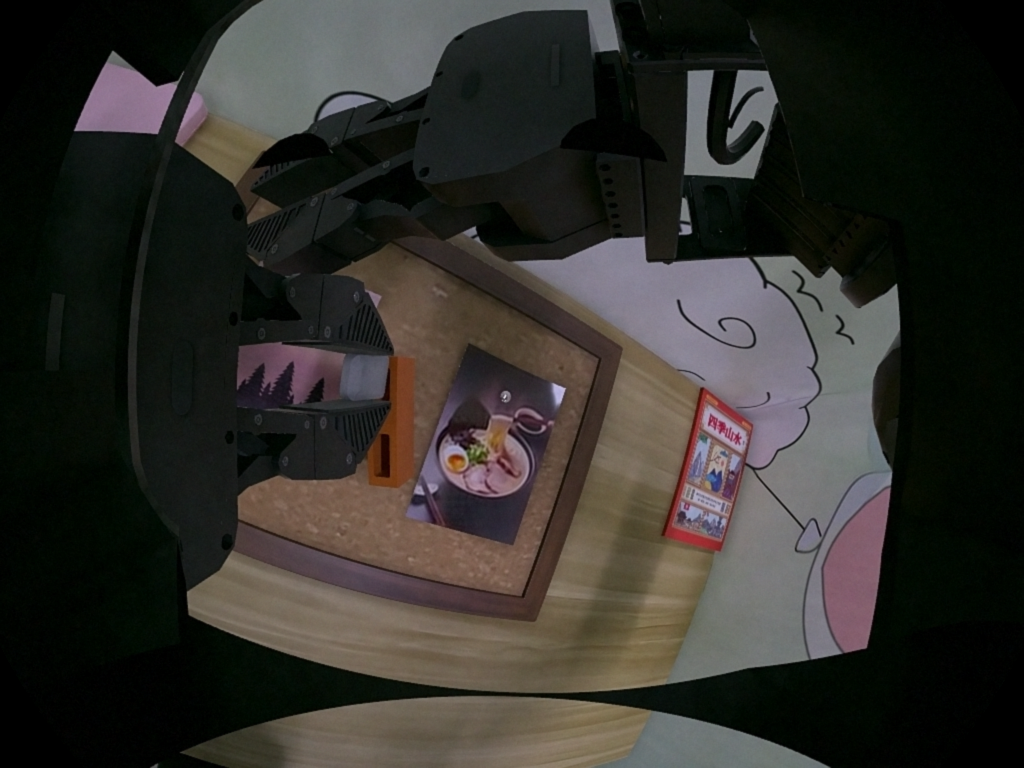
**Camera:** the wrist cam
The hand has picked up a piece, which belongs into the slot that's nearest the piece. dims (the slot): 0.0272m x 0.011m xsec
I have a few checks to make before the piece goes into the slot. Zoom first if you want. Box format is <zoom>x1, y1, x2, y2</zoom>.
<zoom>290, 290, 430, 430</zoom>
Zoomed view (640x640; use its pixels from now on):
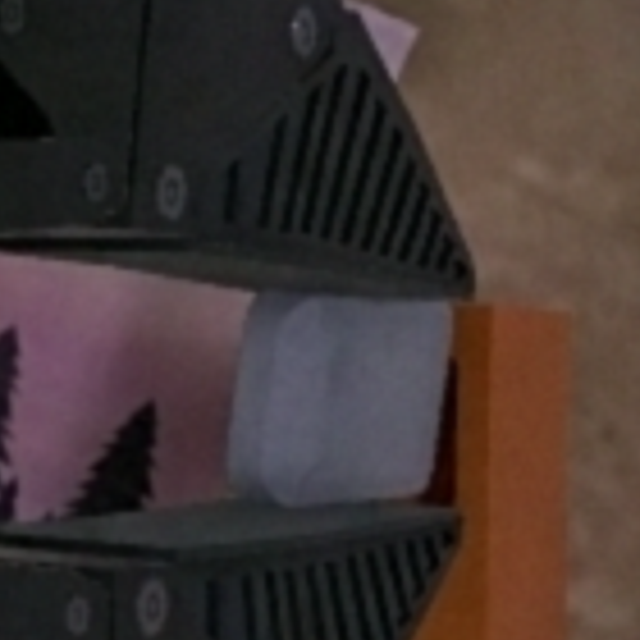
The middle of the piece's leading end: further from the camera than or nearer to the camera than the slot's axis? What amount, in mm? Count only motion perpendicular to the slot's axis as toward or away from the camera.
0.0 mm
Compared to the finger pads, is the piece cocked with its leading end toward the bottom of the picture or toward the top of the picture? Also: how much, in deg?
up, 2°
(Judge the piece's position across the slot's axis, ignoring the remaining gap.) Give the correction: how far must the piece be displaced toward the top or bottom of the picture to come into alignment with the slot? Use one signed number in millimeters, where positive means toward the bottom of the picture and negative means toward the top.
+8.8 mm
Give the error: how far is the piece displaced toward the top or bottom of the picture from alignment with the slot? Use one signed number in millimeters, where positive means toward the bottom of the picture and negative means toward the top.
-8.8 mm
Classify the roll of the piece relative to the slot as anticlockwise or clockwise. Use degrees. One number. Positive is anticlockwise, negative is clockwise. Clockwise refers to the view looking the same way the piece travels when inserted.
-8
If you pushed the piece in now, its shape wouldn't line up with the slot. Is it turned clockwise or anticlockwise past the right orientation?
It's turned clockwise past it.
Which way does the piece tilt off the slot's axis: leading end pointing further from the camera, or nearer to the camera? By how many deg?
further, 1°
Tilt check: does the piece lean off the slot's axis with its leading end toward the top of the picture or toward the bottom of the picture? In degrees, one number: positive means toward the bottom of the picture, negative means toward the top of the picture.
-1
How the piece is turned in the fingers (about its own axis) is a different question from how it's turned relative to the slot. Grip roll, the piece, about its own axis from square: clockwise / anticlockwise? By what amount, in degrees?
clockwise, 7°
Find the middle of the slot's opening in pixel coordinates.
(417, 460)
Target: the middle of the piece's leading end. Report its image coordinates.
(412, 393)
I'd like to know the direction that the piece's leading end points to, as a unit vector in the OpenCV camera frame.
[0.06, -0.03, 1.00]
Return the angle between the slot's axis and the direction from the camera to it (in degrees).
23°
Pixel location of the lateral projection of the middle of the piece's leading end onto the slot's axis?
(416, 460)
